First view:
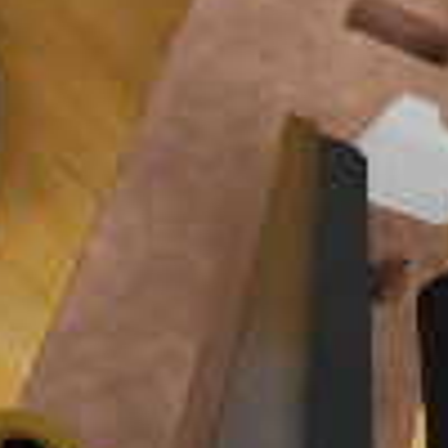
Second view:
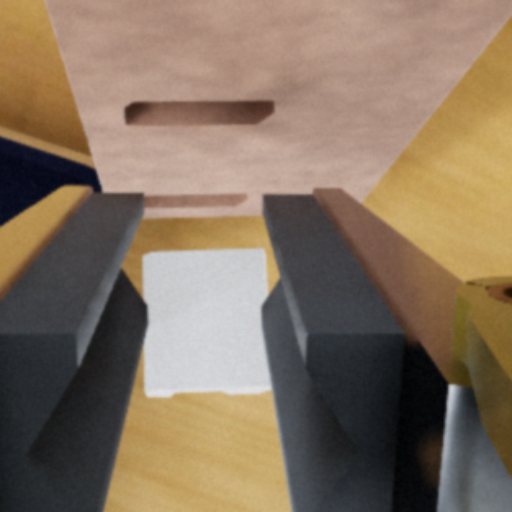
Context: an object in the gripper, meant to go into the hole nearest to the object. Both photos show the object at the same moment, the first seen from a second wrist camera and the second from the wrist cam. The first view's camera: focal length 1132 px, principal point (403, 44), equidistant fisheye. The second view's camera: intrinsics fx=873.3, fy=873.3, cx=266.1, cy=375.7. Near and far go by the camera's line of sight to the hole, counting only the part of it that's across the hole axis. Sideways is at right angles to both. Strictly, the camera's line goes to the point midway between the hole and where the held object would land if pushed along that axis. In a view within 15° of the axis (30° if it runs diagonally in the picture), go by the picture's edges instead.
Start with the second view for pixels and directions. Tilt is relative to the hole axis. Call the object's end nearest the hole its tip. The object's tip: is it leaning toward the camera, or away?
away
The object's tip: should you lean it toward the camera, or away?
toward
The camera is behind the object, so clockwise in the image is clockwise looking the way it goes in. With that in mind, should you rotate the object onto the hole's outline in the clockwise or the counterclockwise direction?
Rotate it in the clockwise direction.
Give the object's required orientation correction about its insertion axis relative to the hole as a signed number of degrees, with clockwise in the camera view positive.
4.1°
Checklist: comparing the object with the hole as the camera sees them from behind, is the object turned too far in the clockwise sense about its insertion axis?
No
